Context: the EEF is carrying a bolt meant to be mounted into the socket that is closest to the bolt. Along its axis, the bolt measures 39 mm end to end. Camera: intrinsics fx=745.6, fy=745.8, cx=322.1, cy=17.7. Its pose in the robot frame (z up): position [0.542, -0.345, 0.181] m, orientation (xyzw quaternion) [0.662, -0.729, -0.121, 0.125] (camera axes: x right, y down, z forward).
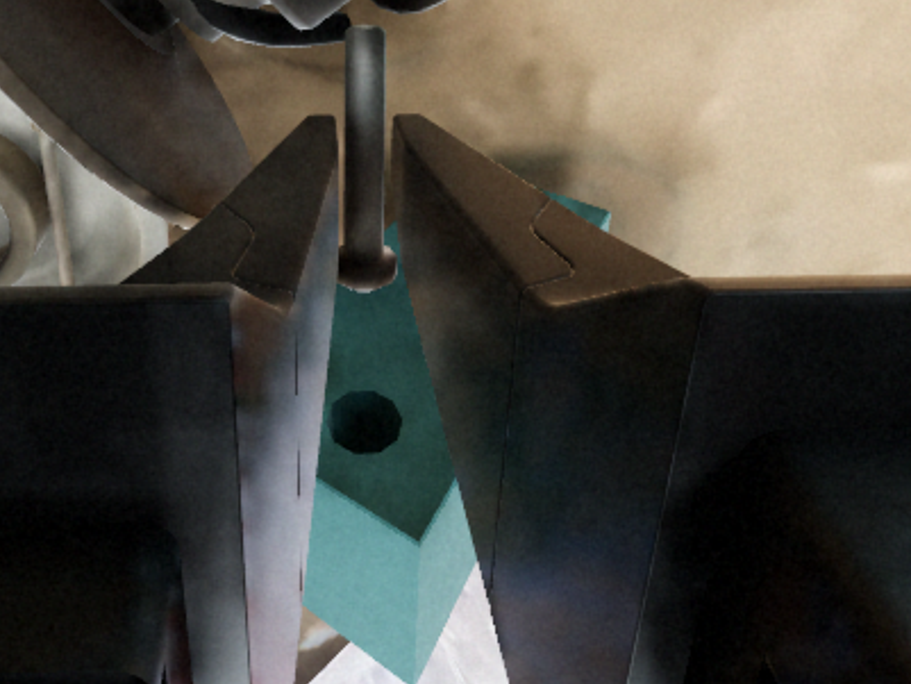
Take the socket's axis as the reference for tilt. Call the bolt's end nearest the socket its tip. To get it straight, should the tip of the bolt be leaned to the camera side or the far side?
Lean it 12.2° to the far side.

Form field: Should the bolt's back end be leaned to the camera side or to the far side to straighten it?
The back end should be leaned 12.2° to the camera side.

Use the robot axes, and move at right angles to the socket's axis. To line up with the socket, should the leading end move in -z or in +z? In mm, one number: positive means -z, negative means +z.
4

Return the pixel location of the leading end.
(363,281)

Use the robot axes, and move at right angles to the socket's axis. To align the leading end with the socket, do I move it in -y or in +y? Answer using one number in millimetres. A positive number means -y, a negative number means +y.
1

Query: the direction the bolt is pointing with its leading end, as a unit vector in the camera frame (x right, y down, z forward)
[0.00, 0.99, 0.14]

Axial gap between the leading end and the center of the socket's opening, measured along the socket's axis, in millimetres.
32 mm

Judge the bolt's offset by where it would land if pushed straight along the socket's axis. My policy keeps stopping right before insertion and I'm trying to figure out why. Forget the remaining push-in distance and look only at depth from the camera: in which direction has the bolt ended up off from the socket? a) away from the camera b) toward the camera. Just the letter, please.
b

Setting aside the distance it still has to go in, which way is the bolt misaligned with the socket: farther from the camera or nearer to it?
Nearer

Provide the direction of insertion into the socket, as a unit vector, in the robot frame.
[-1.00, 0.08, 0.00]

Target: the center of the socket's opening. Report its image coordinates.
(364,420)

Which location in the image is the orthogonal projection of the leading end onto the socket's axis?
(365,265)

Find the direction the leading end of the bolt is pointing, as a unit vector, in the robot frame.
[-0.97, 0.10, 0.21]

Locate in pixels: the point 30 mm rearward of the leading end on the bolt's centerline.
(365,87)

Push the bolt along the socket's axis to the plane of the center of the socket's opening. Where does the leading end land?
(362,440)

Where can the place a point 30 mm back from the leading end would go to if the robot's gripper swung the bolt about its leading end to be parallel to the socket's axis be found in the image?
(364,103)

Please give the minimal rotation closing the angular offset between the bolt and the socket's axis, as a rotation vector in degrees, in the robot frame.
[-1, -12, 1]
